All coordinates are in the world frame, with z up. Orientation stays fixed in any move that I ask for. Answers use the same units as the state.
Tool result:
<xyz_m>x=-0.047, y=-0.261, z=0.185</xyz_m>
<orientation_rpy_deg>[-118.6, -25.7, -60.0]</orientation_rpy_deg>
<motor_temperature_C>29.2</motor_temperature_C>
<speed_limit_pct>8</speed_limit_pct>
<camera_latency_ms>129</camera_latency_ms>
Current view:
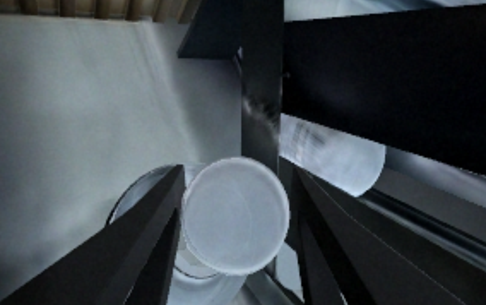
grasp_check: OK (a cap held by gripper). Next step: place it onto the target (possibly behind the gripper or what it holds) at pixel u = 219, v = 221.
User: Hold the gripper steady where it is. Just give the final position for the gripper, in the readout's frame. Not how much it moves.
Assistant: x=-0.047, y=-0.261, z=0.185
